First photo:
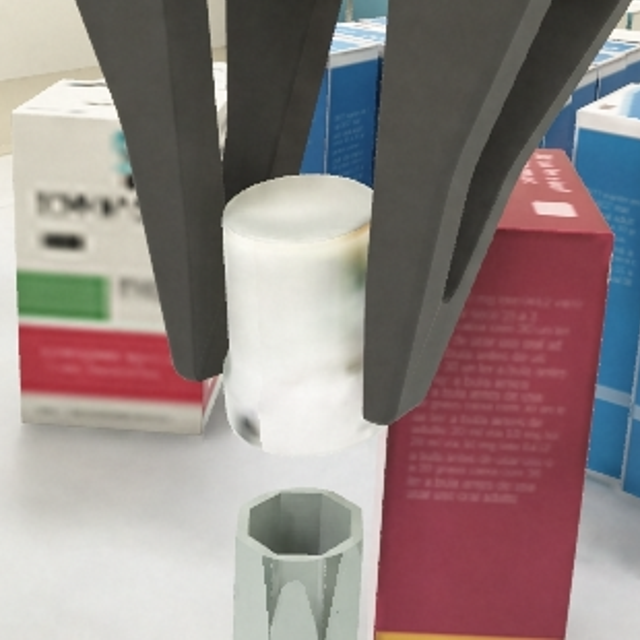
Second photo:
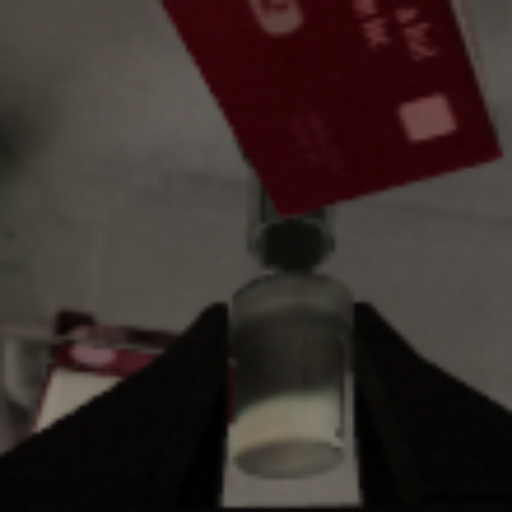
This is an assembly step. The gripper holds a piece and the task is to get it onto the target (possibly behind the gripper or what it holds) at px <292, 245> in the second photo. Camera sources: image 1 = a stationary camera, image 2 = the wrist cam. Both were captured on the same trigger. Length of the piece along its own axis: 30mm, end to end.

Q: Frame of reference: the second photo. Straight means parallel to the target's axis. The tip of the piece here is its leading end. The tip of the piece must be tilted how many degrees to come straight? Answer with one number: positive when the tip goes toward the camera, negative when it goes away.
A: -11°

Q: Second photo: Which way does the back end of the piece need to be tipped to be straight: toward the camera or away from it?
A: The back end needs to be tipped toward the camera.

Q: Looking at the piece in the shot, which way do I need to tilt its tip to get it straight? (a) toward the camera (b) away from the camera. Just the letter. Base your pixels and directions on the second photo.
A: b

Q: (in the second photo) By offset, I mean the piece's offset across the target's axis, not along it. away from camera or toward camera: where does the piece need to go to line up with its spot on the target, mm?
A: away from camera, 3 mm

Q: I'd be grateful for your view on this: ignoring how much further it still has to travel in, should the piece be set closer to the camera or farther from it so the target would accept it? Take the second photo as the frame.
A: farther
